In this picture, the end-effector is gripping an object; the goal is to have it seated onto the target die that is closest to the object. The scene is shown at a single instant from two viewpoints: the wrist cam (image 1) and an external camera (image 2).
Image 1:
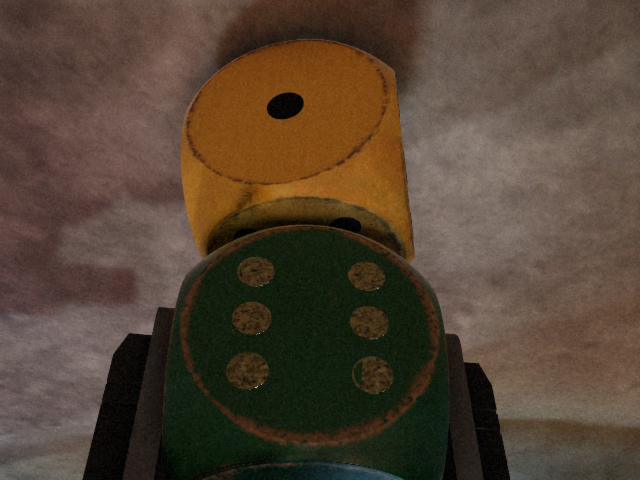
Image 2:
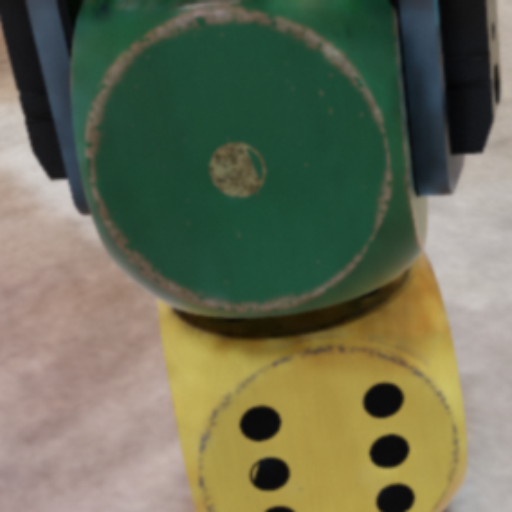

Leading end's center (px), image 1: (305, 290)
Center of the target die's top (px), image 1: (306, 259)
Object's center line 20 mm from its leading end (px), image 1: (304, 366)
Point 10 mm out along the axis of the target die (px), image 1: (306, 297)
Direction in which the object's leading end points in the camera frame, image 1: [0.00, -0.75, 0.66]
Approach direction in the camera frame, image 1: [-0.01, -0.81, 0.58]
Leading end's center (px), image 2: (284, 263)
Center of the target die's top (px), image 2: (291, 272)
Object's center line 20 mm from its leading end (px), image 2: (267, 149)
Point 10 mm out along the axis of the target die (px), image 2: (283, 221)
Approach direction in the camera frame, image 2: [0.13, 0.82, 0.56]
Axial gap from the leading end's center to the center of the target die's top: 4.8 mm
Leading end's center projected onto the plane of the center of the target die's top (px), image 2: (288, 287)
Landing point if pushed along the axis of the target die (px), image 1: (305, 272)

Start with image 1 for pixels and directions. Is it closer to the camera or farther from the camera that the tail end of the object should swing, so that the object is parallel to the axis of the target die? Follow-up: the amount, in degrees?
5° farther

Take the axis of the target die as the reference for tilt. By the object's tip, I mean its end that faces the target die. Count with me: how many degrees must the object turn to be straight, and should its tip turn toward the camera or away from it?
5 degrees, toward the camera.

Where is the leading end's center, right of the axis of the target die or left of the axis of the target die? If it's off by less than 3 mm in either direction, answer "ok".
ok

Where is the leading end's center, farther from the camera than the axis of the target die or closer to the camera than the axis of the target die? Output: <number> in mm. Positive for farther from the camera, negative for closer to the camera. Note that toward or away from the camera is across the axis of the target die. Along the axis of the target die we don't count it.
5.7

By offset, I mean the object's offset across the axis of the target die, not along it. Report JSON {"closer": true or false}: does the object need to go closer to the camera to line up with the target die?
{"closer": true}

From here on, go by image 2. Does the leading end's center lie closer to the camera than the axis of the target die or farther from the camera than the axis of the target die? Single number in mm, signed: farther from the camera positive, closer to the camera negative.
-5.6
